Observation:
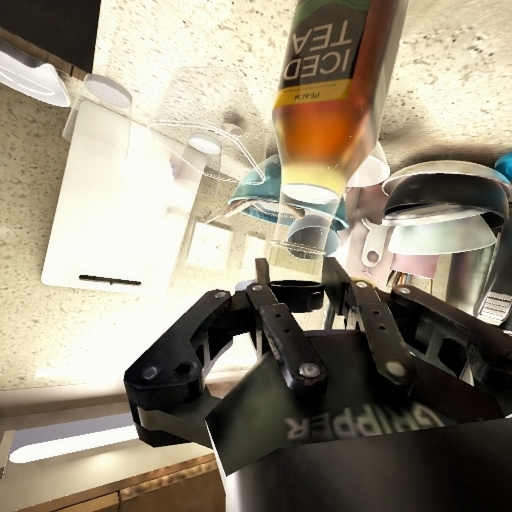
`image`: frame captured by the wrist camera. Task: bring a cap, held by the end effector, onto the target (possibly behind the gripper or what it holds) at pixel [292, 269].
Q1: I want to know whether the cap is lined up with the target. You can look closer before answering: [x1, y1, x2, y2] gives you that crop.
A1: [240, 220, 350, 330]
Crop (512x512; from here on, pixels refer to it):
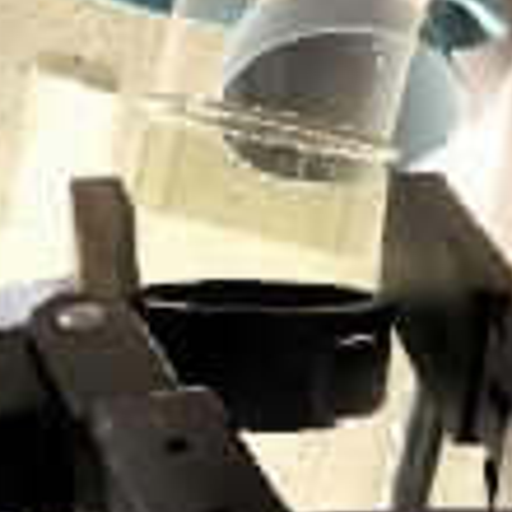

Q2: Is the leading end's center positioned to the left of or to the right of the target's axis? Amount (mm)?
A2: right, 3.4 mm

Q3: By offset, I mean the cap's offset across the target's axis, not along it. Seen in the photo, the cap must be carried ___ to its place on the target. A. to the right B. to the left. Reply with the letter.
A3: B

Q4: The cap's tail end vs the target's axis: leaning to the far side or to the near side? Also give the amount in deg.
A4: far side, 3°

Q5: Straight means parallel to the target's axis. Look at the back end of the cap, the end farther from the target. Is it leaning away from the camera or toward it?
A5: Away

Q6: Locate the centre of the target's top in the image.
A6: (242, 232)

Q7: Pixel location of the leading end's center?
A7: (252, 293)

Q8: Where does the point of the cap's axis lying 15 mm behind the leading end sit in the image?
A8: (251, 398)

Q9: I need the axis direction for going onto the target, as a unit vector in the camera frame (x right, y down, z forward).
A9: [0.23, -0.97, 0.01]

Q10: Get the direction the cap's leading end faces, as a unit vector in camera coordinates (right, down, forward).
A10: [0.01, -1.00, -0.01]

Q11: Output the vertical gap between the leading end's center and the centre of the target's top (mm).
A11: 8.1 mm

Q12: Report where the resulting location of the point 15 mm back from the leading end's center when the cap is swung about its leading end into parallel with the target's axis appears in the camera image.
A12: (228, 396)
